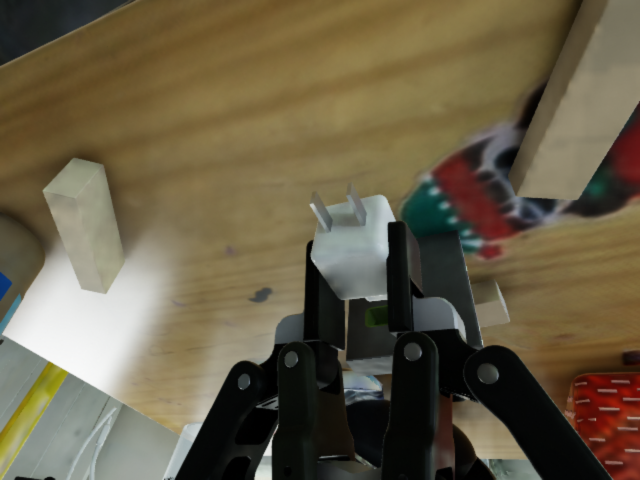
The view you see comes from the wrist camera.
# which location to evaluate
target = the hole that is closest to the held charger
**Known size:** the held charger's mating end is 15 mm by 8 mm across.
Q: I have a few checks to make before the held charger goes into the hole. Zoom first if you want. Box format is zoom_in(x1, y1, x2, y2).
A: zoom_in(310, 180, 470, 340)
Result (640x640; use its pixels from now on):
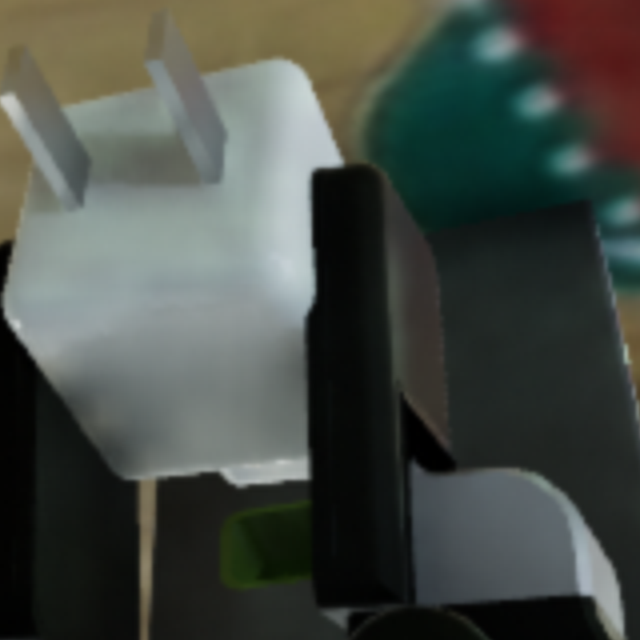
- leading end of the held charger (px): [298, 454]
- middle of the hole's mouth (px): [298, 541]
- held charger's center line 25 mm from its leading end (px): [217, 303]
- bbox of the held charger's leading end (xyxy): [227, 414, 369, 494]
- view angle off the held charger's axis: 38 degrees
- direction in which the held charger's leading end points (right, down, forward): [0.41, 0.65, 0.64]
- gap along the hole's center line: 17.0 mm
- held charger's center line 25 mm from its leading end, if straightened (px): [220, 300]
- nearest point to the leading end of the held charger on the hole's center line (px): [251, 454]
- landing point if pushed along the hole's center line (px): [343, 542]

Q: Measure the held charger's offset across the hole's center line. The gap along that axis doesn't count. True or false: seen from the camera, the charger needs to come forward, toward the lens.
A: False

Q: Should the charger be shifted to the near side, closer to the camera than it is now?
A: No

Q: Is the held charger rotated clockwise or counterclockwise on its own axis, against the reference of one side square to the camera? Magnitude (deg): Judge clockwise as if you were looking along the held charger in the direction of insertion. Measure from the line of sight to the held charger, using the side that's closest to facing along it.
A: 25 degrees clockwise

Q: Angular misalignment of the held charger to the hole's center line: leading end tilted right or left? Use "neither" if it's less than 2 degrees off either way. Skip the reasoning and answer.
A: neither
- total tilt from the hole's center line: 1 degree
